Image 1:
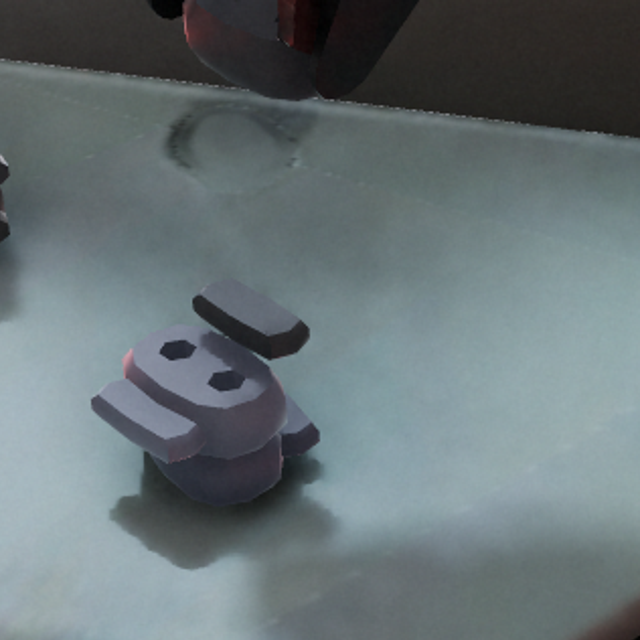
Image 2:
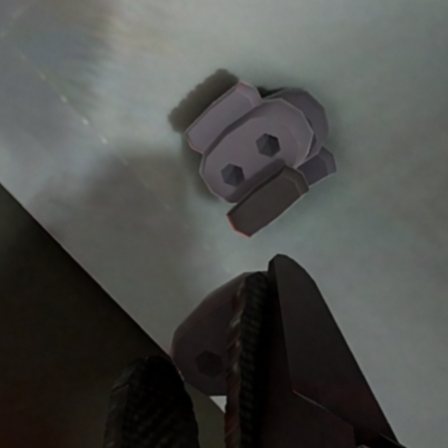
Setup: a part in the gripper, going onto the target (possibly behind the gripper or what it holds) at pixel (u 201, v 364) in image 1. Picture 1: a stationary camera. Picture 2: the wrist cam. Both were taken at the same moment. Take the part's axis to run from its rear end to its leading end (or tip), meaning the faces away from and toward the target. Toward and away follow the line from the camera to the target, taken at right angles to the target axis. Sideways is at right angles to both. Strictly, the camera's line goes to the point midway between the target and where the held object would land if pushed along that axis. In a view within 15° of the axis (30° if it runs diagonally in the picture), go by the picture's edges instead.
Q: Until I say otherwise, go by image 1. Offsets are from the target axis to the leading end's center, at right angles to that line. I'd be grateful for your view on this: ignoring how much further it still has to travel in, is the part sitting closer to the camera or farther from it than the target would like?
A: farther

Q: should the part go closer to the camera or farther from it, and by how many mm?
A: closer to the camera, 7.5 mm

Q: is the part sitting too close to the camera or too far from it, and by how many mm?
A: too far from the camera, 7.5 mm

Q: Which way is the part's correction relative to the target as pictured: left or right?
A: Left
